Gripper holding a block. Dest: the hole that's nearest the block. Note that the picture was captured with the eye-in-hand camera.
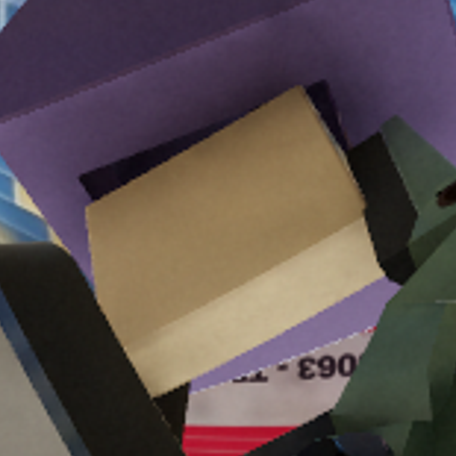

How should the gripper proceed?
Swing the block's tail end 3° to the left and 3° away from the viewer, pivoting on its leading end. Roll it 8° clockwise, as seen from its tail end. Then push it straight in.

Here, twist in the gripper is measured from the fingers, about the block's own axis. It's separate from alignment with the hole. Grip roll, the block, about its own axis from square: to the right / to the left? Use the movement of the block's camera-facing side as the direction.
right
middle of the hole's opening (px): [245, 216]
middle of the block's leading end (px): [249, 225]
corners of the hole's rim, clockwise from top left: [76, 176], [325, 78], [390, 245], [178, 326]
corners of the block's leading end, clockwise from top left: [83, 208], [300, 83], [395, 234], [206, 339]
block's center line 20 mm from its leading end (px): [273, 291]
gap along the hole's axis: 2.8 mm
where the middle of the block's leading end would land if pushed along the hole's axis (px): [246, 216]
